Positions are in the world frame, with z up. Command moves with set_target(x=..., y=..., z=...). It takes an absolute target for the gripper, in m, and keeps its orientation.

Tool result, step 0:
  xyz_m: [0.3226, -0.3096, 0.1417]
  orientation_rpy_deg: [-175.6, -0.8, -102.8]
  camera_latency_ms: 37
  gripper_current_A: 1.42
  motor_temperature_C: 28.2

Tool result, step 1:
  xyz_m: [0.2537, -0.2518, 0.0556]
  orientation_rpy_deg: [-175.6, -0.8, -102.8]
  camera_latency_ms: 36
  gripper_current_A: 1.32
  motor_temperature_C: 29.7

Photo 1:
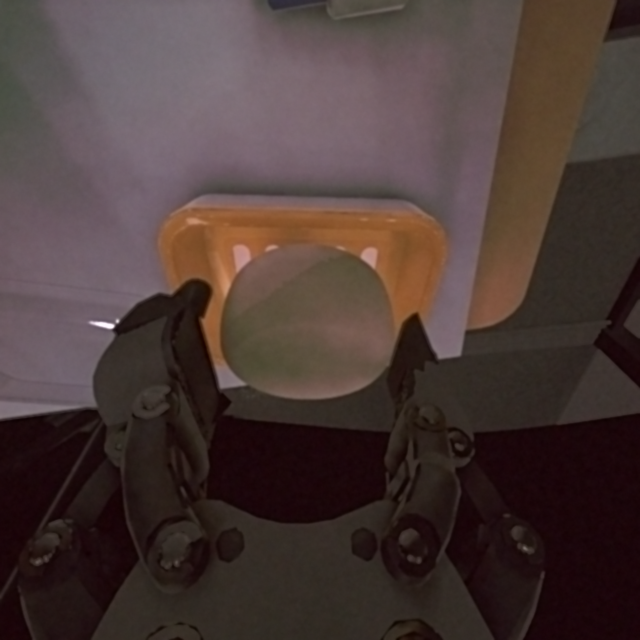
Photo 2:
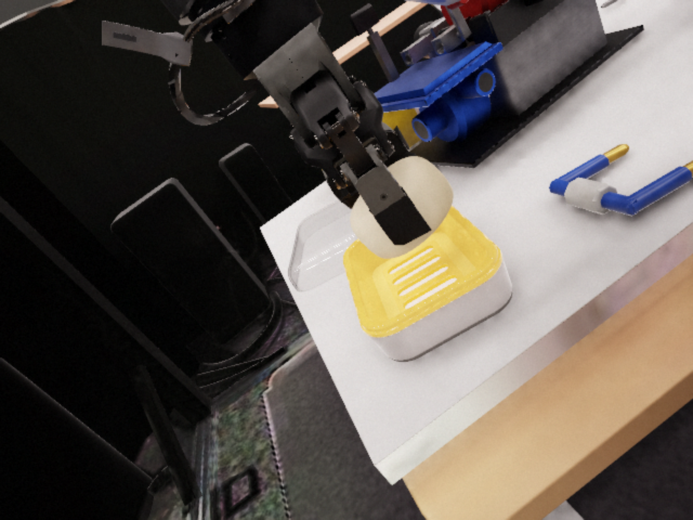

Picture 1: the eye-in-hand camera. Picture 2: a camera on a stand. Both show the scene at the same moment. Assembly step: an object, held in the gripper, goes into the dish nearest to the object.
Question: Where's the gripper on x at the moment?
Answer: 0.2537 m
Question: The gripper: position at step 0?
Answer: [0.3226, -0.3096, 0.1417]
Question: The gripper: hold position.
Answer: set_target(x=0.2537, y=-0.2518, z=0.0556)
